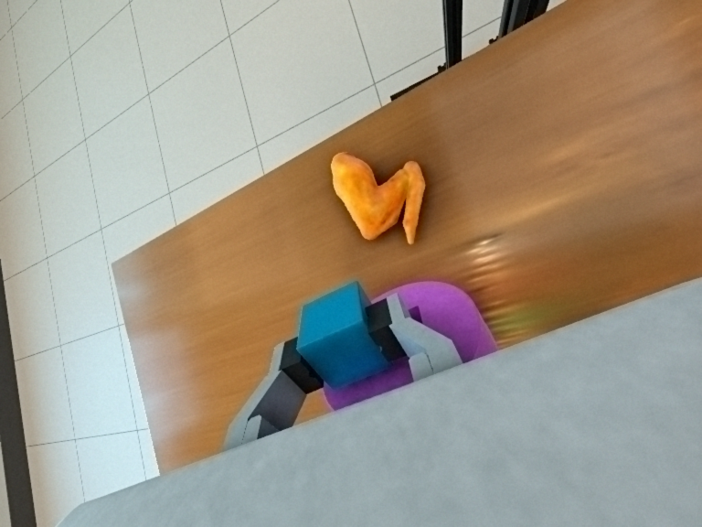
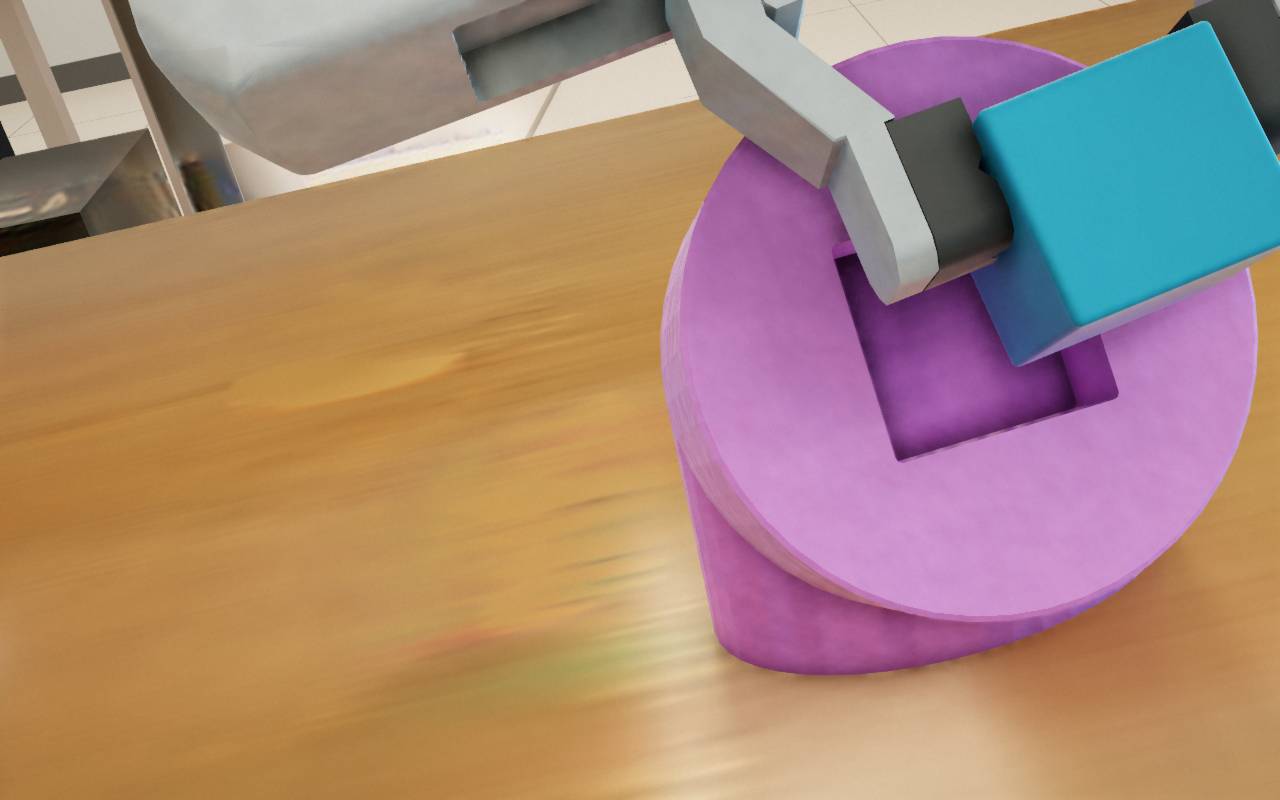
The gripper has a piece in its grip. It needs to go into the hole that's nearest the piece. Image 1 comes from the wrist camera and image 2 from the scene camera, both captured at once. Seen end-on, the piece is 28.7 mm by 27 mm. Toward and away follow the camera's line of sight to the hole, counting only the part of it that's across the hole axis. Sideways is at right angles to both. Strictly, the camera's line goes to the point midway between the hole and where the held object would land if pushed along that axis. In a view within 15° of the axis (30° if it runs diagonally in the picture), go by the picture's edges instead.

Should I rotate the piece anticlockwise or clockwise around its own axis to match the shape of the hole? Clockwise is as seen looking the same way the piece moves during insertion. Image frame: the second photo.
Clockwise
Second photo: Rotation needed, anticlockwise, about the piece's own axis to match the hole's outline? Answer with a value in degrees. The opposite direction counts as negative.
-6
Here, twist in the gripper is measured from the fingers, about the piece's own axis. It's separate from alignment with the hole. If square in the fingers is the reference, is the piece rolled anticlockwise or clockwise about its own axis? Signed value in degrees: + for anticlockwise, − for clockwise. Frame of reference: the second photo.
+1
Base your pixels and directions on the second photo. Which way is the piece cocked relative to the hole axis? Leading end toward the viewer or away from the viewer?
Away
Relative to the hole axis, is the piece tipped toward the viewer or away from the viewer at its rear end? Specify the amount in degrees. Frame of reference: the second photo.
5° toward
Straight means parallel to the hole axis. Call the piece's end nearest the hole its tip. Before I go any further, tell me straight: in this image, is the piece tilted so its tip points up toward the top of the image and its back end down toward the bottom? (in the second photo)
No
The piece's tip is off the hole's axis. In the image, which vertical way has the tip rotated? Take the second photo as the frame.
Down
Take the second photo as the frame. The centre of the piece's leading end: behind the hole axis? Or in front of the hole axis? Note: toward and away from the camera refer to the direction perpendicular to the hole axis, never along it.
Behind
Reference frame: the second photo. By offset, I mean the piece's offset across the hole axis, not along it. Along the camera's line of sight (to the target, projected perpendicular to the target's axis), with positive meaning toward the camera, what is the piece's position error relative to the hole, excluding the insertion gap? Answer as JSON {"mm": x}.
{"mm": -15.0}
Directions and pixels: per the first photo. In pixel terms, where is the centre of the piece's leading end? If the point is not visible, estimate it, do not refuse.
(360, 354)
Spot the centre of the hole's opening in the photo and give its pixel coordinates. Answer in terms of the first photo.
(391, 339)
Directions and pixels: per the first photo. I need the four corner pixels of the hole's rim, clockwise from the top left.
(362, 330), (418, 305), (429, 351), (361, 378)
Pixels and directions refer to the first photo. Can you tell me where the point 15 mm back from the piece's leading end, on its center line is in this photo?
(344, 333)
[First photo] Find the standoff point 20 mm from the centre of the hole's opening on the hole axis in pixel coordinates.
(369, 309)
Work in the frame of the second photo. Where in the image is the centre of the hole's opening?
(975, 321)
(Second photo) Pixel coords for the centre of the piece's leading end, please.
(1069, 236)
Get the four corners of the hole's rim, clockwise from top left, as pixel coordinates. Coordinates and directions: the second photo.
(829, 245), (1051, 183), (1120, 397), (897, 464)
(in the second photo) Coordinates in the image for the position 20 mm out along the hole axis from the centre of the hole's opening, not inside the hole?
(1031, 295)
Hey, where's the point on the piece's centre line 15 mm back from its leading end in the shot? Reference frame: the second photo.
(1105, 204)
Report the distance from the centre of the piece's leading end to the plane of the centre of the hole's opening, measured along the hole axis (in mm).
5.0
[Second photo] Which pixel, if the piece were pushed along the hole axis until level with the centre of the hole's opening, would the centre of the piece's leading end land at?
(1054, 244)
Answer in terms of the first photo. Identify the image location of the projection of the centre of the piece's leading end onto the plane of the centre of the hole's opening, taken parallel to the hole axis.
(365, 361)
